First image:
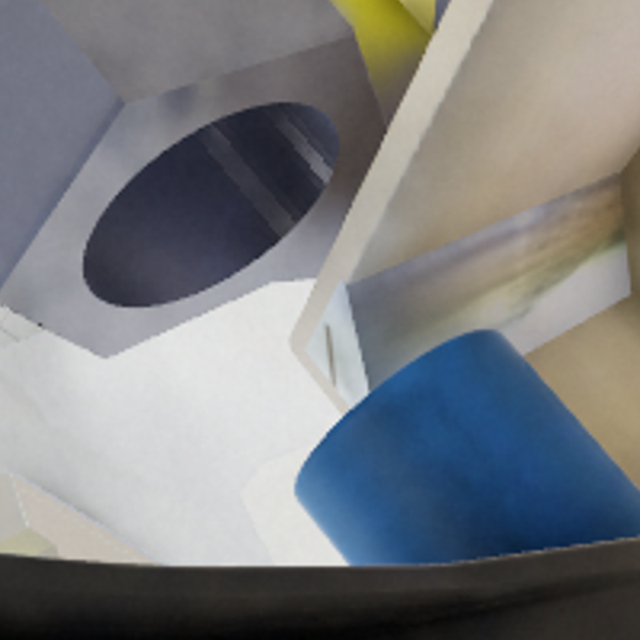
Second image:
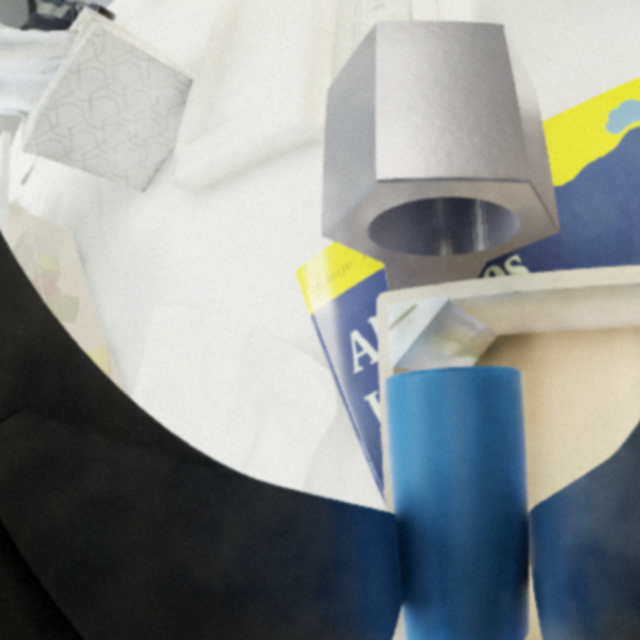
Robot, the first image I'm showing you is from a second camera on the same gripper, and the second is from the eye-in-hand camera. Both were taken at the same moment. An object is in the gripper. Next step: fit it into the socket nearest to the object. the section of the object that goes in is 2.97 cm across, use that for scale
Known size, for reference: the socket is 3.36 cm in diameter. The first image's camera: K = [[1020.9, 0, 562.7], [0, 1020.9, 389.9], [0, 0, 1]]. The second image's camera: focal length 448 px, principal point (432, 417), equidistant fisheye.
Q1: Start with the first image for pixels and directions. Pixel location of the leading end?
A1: (398, 411)
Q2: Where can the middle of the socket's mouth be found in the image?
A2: (219, 210)
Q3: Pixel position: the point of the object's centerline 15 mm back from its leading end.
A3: (481, 512)
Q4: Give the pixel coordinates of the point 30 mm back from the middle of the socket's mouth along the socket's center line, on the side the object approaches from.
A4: (377, 404)
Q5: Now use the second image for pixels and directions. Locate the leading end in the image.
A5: (452, 373)
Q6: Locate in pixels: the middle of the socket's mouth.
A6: (443, 230)
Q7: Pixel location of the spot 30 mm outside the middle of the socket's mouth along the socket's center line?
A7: (451, 364)
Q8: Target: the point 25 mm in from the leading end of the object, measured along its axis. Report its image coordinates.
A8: (460, 489)
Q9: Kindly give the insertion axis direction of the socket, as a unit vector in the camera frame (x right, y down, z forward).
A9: [-0.05, -1.00, -0.02]
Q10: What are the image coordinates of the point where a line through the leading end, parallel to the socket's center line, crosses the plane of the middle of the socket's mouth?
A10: (444, 233)
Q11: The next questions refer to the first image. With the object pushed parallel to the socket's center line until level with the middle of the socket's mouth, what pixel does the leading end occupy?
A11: (232, 208)
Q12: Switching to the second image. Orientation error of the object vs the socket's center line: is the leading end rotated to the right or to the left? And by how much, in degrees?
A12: 0.7° left
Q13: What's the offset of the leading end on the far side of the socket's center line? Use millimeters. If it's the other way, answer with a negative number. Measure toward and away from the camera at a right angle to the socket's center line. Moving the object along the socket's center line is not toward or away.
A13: 1.9
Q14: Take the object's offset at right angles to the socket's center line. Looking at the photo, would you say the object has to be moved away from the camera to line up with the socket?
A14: No
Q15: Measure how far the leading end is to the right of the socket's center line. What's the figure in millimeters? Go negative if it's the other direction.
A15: 0.2
